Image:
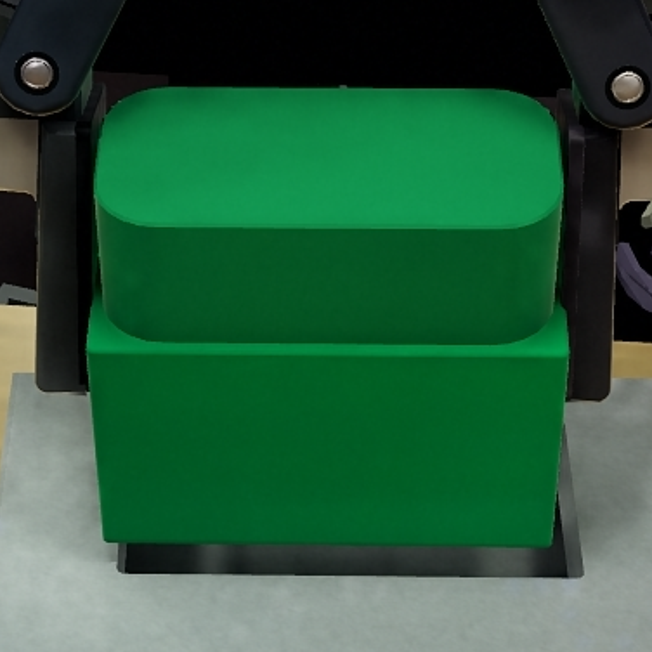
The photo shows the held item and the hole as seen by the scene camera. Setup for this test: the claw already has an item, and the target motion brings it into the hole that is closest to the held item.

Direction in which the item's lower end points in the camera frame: [0.02, 0.73, 0.68]
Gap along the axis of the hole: 0.65 cm

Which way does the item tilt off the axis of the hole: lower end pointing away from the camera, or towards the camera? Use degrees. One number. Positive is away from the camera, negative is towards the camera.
+5

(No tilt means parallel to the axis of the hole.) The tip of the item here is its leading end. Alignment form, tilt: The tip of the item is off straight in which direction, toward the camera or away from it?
The tip is off straight by 5° away from the camera.

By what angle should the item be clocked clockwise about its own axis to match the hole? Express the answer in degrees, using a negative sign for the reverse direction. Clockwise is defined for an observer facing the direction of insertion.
-1
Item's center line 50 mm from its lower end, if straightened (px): (335, 181)
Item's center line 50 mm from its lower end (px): (328, 202)
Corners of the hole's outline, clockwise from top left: (128, 415), (564, 419), (584, 578), (116, 573)

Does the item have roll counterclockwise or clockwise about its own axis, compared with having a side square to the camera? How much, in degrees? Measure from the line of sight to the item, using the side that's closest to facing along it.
0 degrees

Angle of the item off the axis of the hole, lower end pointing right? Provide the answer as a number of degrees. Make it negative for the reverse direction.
+1

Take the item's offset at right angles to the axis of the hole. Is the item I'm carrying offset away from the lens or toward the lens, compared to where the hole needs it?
It's offset toward the lens.

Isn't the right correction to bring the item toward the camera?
No
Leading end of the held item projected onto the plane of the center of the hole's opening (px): (326, 498)
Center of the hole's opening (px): (348, 493)
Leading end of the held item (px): (327, 464)
